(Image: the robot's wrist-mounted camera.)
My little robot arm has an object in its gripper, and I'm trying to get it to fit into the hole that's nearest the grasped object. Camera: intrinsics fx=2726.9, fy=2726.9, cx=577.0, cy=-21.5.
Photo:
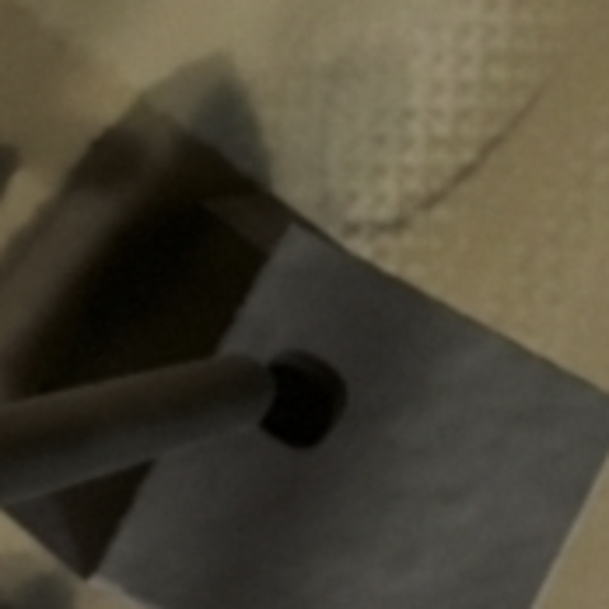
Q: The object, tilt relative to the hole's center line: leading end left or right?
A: Right
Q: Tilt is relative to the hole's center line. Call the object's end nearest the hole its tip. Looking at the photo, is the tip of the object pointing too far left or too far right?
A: It's pointing too far right.
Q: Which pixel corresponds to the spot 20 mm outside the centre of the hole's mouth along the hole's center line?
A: [315, 382]
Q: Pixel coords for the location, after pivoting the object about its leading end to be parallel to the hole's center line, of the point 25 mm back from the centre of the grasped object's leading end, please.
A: [260, 367]
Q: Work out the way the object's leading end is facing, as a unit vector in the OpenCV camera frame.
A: [0.15, 0.08, 0.99]
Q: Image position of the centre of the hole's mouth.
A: [298, 398]
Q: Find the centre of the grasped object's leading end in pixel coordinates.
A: [243, 389]
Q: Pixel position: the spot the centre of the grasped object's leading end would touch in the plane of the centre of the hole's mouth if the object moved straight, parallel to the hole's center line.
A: [237, 397]
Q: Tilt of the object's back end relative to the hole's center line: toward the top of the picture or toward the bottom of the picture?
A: Down
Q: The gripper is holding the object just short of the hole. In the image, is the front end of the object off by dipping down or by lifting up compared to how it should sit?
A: up
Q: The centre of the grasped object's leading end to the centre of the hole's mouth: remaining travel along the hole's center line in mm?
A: Can't tell exactly when looking along the axis: roughly 0 to 21 mm. A side view would help.
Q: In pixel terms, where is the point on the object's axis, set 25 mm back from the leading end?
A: [176, 408]
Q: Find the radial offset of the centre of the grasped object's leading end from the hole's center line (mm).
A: 7
